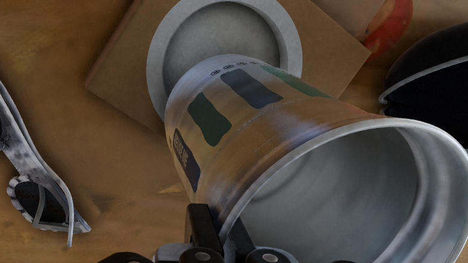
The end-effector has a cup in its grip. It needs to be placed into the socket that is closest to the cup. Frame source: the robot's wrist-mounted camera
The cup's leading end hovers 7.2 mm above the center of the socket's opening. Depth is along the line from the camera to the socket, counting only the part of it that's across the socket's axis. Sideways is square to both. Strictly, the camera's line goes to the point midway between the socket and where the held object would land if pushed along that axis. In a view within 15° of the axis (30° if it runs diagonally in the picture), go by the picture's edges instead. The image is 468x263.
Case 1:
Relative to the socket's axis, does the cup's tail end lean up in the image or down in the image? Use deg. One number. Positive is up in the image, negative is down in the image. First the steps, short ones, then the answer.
Leading end at [222, 112]
50 mm back along its center line: [258, 154]
If it were straight, that would be at [256, 135]
The difference has a component of 16.4 px down in the image
At about 2.23 px/mm, that's 16.4 / 2.23 = 7.4 mm
Its tail end leans asin(7.4 / 50) = 9° that way, so its leading end points up in the image
So: -9
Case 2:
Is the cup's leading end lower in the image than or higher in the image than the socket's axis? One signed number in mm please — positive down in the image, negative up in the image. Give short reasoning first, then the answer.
Leading end at [222, 112], socket at [226, 70]
Gap along the axis ≈ 7.2 mm
Pushed straight in, it lands at [218, 110]
Its miss has a component of 39.4 px down in the image
Scale that way ≈ 1.86 px/mm
Offset = 39.4 / 1.86 = 21.2 mm
So: 21.2
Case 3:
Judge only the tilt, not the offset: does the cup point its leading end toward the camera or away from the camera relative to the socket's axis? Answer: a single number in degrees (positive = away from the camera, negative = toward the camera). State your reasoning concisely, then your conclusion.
Leading end at [222, 112]
50 mm back along its center line: [258, 154]
If it were straight, that would be at [256, 135]
The difference has a component of 13.0 px away from the camera
At about 2.0 px/mm, that's 13.0 / 2.0 = 6.5 mm
Its tail end leans asin(6.5 / 50) = 7° that way, so its leading end points toward the camera
So: -7
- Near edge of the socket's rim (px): [169, 39]
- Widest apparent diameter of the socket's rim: 135 px
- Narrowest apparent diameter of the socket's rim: 123 px
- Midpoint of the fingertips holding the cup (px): [207, 230]
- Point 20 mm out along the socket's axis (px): [238, 74]
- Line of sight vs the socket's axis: 20°
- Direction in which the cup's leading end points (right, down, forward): [-0.23, -0.49, 0.84]
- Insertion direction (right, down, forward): [-0.18, -0.32, 0.93]
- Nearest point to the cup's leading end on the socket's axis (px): [230, 71]
